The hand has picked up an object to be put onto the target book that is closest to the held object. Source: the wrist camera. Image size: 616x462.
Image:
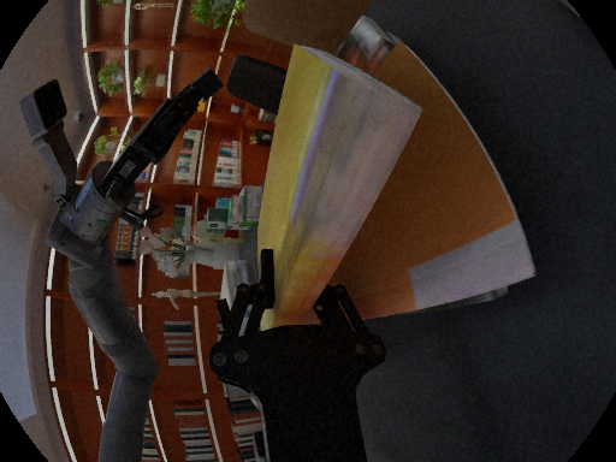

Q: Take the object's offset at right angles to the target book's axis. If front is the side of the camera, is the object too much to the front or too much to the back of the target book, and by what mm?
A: Too much to the back, 14.3 mm.
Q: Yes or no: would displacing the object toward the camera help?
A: Yes
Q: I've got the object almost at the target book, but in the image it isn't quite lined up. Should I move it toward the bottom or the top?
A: bottom
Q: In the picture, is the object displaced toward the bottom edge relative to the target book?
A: No
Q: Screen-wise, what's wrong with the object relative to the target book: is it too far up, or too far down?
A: It's too far up on the screen.
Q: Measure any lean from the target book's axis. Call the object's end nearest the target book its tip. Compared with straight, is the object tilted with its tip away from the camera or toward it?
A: It's tilted with its tip toward the camera.
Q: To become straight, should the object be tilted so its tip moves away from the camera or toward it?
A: It should be tilted so its tip moves away from the camera.
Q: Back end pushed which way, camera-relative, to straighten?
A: Toward the camera.
